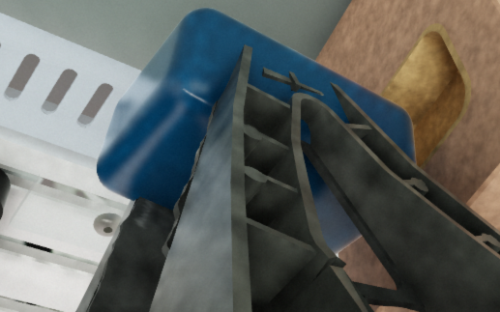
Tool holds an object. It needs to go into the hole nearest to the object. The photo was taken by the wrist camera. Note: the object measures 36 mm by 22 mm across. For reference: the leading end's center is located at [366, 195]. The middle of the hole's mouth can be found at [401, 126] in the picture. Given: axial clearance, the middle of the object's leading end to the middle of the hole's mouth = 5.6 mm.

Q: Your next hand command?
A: Tilt the object's rear end 9 degrees down in the image, pivoting on its leading end. Twist it 11 degrees counterclockwise, as seen from its rear end. Move the object 15.1 mm up in the image and 3.0 mm away from the camera. Then guide it straight in.
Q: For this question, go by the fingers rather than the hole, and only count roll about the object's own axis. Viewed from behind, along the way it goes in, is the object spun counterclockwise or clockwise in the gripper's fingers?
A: clockwise
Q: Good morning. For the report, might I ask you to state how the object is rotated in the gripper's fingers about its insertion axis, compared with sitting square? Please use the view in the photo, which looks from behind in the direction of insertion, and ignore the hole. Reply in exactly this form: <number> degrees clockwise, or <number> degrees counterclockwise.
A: 11 degrees clockwise
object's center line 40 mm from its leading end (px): [188, 113]
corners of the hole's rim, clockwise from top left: [433, 20], [472, 98], [367, 234], [346, 148]
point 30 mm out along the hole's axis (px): [270, 87]
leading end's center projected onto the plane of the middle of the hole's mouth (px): [390, 202]
